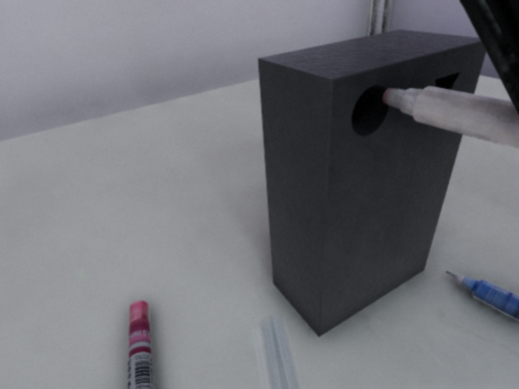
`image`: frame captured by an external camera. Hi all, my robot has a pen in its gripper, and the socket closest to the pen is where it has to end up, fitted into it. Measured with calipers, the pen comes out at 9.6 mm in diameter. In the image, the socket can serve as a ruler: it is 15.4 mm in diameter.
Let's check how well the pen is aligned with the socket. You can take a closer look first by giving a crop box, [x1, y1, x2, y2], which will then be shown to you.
[309, 30, 519, 240]
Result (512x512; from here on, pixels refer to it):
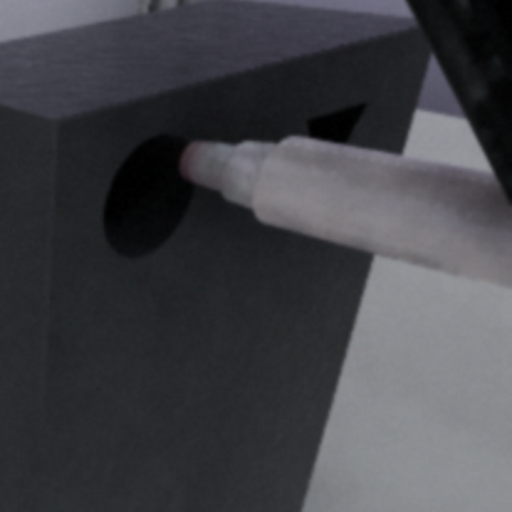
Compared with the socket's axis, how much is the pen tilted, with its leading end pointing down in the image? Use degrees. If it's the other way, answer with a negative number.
3
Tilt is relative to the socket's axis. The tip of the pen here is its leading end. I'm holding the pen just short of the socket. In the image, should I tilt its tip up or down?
Up
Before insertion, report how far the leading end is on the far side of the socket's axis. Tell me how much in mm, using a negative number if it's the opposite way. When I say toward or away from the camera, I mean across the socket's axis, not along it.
2.0
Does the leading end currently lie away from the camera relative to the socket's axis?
yes
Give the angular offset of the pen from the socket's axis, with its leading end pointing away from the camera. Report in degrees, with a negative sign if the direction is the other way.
-2
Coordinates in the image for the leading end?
(185, 158)
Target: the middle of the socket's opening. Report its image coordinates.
(150, 198)
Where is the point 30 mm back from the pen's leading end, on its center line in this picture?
(445, 218)
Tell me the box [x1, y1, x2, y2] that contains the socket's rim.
[103, 133, 195, 258]
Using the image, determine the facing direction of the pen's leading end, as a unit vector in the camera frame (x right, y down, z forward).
[-0.56, -0.40, 0.72]
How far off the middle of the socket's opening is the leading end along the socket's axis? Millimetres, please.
1.0 mm
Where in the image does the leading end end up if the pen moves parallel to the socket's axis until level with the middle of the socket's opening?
(178, 156)
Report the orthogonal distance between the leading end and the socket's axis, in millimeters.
5.9 mm
